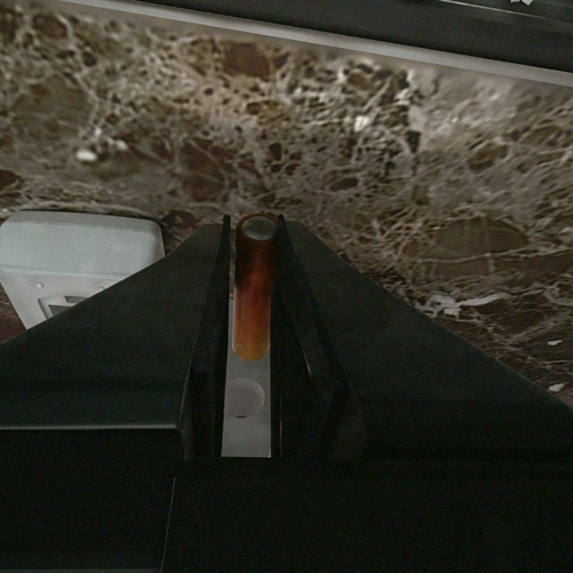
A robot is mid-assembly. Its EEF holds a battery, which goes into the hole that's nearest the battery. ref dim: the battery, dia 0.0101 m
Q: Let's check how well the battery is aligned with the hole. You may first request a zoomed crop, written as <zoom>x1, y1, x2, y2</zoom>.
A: <zoom>90, 200, 340, 450</zoom>
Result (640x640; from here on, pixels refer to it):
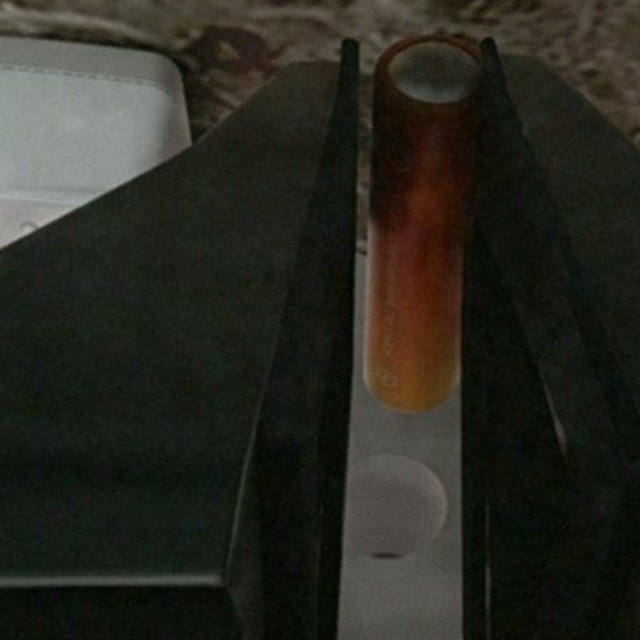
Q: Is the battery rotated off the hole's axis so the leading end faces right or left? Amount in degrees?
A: left, 1 deg
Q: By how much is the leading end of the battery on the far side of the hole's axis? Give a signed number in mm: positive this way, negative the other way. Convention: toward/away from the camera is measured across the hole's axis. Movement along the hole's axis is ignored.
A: -2.4
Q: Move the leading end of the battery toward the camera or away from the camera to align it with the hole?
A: away
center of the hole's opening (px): [388, 505]
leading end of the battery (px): [411, 381]
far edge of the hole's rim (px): [390, 454]
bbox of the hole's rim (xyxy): [328, 454, 446, 558]
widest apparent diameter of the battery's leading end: 93 px
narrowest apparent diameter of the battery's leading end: 76 px
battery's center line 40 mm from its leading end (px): [433, 102]
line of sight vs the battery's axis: 36 deg
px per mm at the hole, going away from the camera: 7.1
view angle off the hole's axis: 30 deg
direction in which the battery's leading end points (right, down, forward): [-0.10, 0.68, 0.73]
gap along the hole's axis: 30.0 mm
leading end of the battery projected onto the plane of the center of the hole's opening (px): [402, 522]
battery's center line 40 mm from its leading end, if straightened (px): [428, 103]
